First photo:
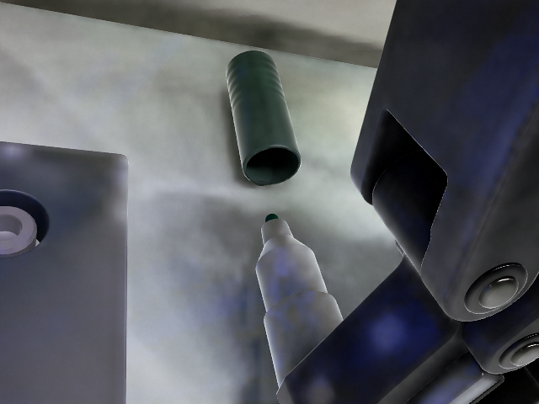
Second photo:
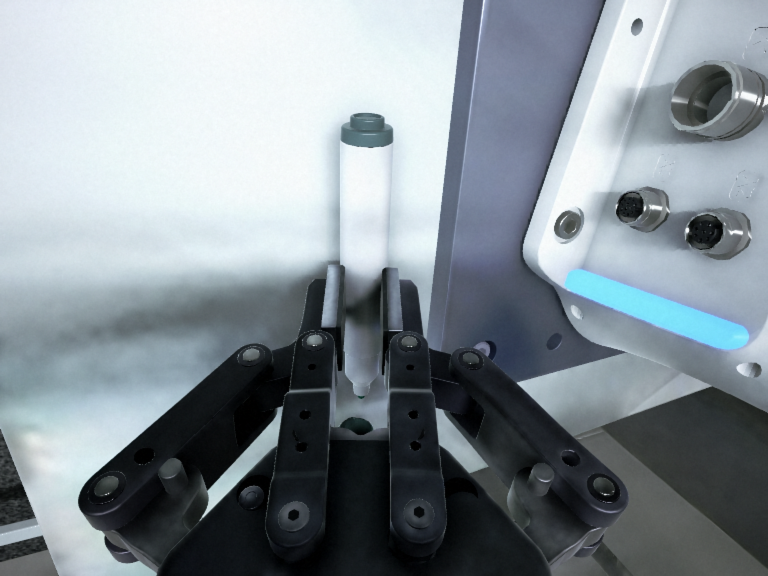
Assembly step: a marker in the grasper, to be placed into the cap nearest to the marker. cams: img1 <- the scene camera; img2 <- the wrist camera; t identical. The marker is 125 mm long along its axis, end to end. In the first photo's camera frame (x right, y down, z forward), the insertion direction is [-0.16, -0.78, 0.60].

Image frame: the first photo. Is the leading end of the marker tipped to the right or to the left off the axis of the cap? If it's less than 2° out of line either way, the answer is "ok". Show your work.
Leading end at (270, 215)
30 mm back along its center line: (299, 311)
If it were straight, that would be at (291, 318)
The difference has a component of 9.4 px to the right
At about 4.32 px/mm, that's 9.4 / 4.32 = 2.2 mm
Its tail end leans asin(2.2 / 30) = 4° that way, so its leading end points to the left
=> Left
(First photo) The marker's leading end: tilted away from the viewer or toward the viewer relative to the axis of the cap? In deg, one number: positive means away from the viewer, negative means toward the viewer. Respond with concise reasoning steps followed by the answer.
Leading end at (270, 215)
30 mm back along its center line: (299, 311)
If it were straight, that would be at (291, 318)
The difference has a component of 4.0 px toward the viewer
At about 1.89 px/mm, that's 4.0 / 1.89 = 2.1 mm
Its tail end leans asin(2.1 / 30) = 4° that way, so its leading end points away from the viewer
=> 4
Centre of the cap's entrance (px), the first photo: (272, 166)
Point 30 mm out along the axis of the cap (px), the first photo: (292, 255)
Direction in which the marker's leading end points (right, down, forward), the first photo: [-0.22, -0.72, 0.66]
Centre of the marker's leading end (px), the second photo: (361, 397)
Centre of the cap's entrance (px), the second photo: (355, 429)
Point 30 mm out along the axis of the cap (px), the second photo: (356, 377)
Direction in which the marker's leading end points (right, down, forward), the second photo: [-0.04, 0.85, 0.52]
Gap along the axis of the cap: 16.8 mm
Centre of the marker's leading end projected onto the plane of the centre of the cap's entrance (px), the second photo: (360, 425)
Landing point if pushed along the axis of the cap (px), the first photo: (261, 168)
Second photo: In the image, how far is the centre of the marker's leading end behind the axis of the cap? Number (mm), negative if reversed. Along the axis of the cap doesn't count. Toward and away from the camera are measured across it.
2.3
